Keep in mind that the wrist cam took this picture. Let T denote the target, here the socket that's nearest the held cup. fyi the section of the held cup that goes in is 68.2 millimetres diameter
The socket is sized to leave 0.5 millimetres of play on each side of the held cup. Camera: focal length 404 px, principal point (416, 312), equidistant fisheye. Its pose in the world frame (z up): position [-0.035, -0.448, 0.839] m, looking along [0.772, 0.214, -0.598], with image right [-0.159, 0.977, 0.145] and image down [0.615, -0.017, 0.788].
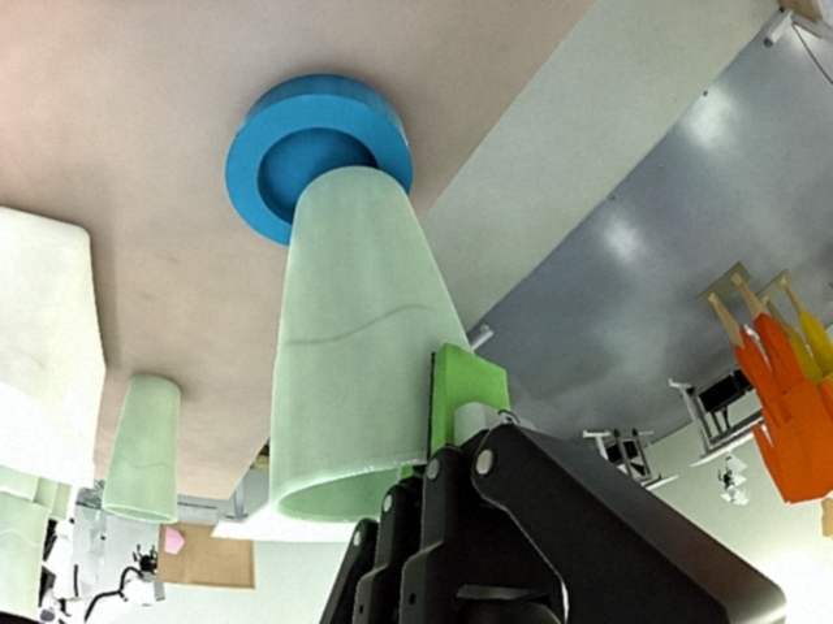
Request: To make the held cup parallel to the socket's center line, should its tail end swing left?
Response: yes
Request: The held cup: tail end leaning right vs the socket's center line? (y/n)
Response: yes
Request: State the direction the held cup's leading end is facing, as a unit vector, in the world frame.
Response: [0.03, -0.04, -1.00]
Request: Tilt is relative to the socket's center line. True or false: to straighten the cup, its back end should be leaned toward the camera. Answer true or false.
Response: false
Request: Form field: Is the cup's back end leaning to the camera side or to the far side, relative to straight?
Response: The back end leans 2° to the camera side.
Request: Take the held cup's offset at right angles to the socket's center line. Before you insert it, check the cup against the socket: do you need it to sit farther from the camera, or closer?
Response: Closer
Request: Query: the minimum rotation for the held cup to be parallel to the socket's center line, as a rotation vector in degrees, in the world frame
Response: [2, 2, 0]
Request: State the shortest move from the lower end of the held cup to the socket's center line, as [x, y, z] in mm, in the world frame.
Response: [-19.4, -20.1, 0.0]
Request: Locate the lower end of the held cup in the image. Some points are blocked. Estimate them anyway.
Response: (352, 213)
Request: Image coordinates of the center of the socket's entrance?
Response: (318, 182)
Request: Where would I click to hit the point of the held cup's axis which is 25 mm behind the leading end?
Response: (355, 240)
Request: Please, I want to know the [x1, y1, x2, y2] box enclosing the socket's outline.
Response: [256, 127, 380, 229]
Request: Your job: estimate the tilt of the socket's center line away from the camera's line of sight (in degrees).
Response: 34 degrees
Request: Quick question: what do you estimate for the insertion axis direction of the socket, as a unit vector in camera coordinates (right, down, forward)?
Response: [-0.14, -0.79, 0.60]
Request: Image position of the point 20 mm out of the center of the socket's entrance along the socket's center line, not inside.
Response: (316, 203)
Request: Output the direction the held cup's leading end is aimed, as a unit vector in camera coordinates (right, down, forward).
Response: [-0.19, -0.77, 0.61]
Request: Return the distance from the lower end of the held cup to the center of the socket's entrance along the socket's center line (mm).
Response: 3.1 mm
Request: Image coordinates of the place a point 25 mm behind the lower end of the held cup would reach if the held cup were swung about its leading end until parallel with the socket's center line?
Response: (353, 241)
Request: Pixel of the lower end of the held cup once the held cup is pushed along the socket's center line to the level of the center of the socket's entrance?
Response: (352, 210)
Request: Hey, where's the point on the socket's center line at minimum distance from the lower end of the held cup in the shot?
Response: (318, 185)
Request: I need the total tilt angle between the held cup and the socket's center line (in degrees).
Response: 3 degrees
